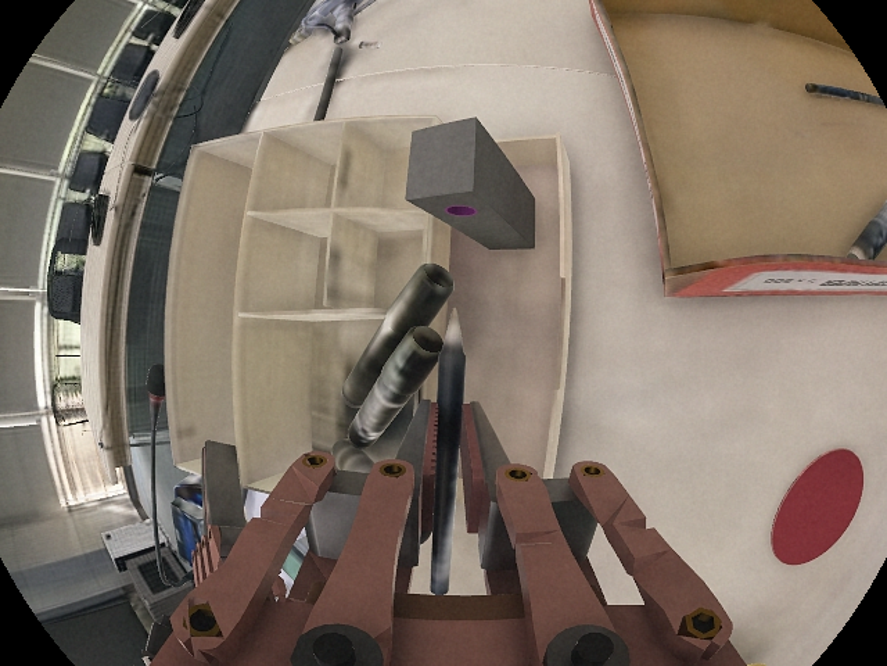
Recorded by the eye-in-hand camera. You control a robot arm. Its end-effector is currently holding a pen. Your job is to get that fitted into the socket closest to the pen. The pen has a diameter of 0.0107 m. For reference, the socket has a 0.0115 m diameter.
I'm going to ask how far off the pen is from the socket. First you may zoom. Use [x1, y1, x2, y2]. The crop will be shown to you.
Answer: [300, 170, 580, 450]
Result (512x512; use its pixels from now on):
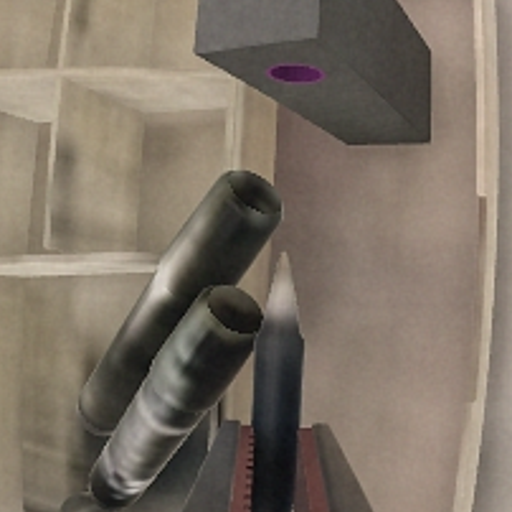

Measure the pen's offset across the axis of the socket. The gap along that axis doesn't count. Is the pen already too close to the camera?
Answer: Yes
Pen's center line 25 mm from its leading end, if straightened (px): (276, 368)
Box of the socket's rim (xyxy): [270, 65, 321, 82]
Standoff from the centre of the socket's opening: 40.2 mm
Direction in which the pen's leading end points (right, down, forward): [0.05, -1.00, -0.06]
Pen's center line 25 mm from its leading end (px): (278, 368)
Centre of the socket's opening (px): (295, 74)
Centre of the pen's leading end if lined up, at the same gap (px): (285, 252)
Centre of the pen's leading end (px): (284, 251)
